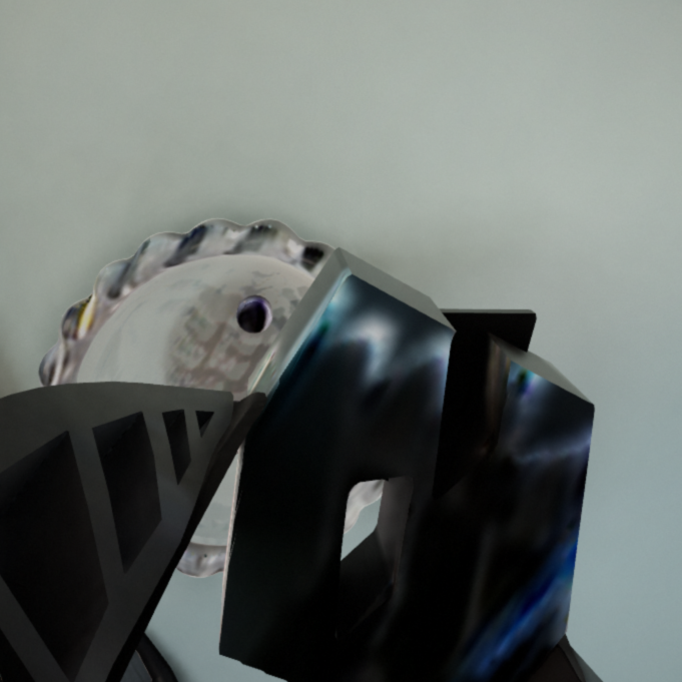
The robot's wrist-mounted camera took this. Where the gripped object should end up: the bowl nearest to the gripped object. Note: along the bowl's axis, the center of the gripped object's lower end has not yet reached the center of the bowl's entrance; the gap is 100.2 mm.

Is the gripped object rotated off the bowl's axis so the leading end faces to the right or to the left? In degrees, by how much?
Right, 0.4°

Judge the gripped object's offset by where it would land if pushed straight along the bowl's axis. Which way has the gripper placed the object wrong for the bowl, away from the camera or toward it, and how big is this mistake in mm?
Toward the camera, 23 mm.

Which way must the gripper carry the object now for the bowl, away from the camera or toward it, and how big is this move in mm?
Away from the camera, 23 mm.

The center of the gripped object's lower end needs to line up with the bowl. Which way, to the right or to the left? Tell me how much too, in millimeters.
Left, 28 mm
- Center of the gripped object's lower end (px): (394, 473)
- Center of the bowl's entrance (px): (229, 408)
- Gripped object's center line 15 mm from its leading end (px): (409, 519)
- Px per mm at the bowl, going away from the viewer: 4.0
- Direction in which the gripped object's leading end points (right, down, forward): [-0.10, -0.21, 0.97]
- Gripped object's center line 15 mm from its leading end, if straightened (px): (410, 521)
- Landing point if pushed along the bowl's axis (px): (342, 312)
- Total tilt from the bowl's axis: 1.0°
